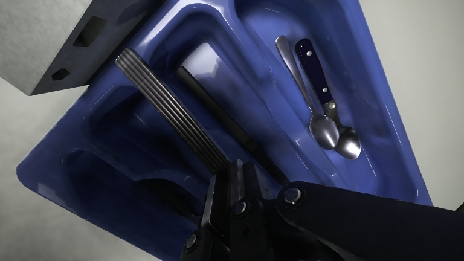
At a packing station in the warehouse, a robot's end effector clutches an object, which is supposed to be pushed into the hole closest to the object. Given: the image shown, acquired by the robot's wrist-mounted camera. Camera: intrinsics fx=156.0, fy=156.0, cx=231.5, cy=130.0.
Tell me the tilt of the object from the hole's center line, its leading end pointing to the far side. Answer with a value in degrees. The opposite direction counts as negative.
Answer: 7

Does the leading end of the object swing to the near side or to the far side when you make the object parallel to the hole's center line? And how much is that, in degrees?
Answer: near side, 7 deg

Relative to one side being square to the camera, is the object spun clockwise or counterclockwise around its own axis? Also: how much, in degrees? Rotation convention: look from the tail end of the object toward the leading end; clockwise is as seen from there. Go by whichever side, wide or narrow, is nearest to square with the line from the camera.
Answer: counterclockwise, 25 deg

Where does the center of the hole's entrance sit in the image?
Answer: [90, 32]

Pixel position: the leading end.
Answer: [123, 54]

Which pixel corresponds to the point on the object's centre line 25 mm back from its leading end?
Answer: [158, 94]

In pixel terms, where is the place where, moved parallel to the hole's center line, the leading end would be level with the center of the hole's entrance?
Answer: [95, 28]

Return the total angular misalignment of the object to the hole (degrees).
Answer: 9 deg
